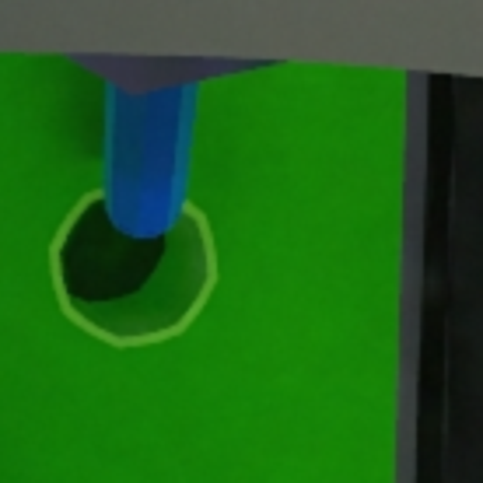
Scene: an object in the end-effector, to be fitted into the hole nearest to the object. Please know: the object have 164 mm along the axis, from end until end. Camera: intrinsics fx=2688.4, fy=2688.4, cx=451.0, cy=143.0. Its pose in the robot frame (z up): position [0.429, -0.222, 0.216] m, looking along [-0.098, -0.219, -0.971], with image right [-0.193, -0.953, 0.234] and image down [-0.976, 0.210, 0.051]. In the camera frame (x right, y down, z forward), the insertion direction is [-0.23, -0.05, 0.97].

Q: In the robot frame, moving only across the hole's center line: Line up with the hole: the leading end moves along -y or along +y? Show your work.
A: Move right ≈ -0.1 mm, along [-0.20, -0.98, 0.00]
Move down in the image ≈ 3.8 mm, along [-0.98, 0.20, 0.00]
y: -0.1 × -0.98 + 3.8 × 0.2 = 0.9 mm
So: +y
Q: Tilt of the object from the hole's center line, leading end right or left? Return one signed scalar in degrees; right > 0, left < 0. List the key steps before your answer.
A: Leading end at (142, 210)
20 mm back along its center line: (150, 105)
If it were straight, that would be at (185, 236)
The difference has a component of 30.8 px left
At about 17.32 px/mm, that's 30.8 / 17.32 = 1.8 mm
Its back end leans asin(1.8 / 20) = 5° that way, so its leading end points right
So: 5
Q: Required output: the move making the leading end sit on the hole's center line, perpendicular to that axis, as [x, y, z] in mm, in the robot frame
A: [-3.7, 0.8, 0.0]
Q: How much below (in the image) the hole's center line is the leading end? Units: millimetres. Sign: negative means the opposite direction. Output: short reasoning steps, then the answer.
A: Leading end at (142, 210), hole at (134, 263)
Gap along the axis ≈ 4.0 mm
Pushed straight in, it lands at (135, 205)
Its miss has a component of 57.7 px up in the image
Scale that way ≈ 15.08 px/mm
Offset = 57.7 / 15.08 = 3.8 mm
So: -3.8
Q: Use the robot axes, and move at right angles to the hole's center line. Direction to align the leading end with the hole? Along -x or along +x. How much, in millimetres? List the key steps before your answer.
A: Move right ≈ -0.1 mm, along [-0.20, -0.98, 0.00]
Move down in the image ≈ 3.8 mm, along [-0.98, 0.20, 0.00]
x: -0.1 × -0.2 + 3.8 × -0.98 = -3.7 mm
So: 3.7 mm -x
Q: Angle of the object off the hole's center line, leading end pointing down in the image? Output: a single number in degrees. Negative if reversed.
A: 22
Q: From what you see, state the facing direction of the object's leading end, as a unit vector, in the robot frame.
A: [-0.39, -0.01, -0.92]
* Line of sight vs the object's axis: 18°
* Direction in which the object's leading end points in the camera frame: [-0.13, 0.33, 0.94]
